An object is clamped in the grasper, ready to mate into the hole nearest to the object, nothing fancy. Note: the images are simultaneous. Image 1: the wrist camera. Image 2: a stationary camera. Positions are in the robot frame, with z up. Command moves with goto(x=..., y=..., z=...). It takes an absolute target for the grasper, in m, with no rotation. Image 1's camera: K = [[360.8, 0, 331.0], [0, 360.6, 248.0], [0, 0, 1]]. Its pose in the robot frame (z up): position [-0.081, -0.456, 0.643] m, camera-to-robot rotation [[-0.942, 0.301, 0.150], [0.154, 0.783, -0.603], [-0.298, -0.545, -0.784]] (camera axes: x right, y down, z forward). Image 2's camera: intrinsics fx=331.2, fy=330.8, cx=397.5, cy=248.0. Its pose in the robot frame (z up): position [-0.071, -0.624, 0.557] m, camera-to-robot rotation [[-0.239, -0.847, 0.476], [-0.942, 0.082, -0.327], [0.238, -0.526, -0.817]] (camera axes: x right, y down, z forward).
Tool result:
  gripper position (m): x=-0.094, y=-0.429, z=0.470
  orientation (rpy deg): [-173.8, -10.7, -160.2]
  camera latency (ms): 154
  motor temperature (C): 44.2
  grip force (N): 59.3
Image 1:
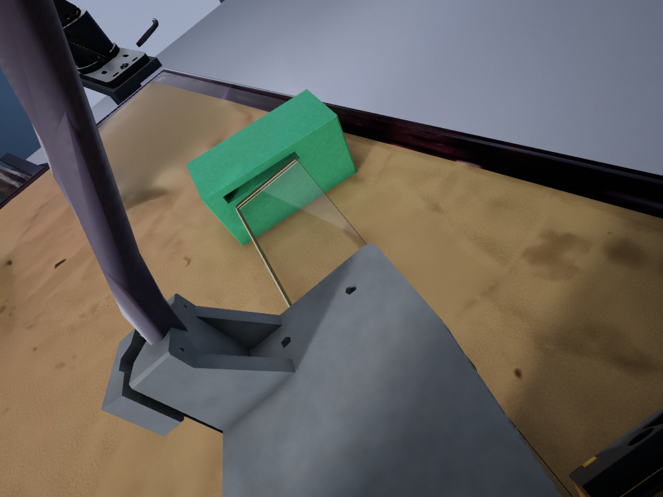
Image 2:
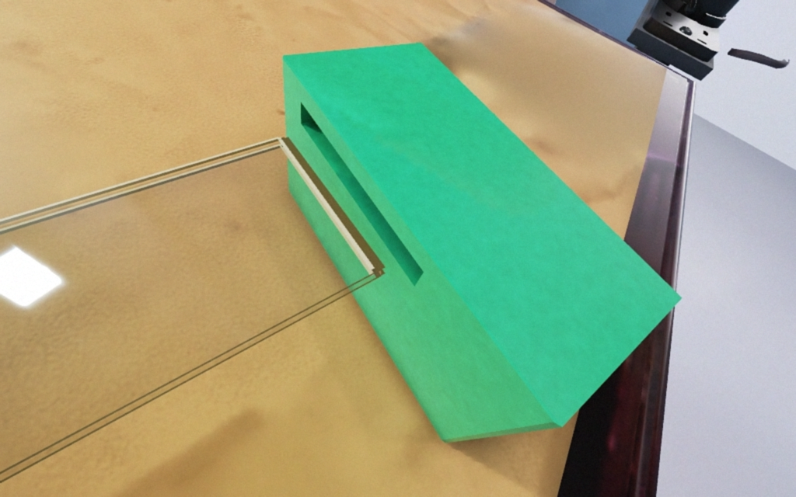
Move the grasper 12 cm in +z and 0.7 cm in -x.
goto(x=-0.101, y=-0.429, z=0.590)
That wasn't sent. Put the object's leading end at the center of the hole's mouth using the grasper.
goto(x=-0.092, y=-0.434, z=0.470)
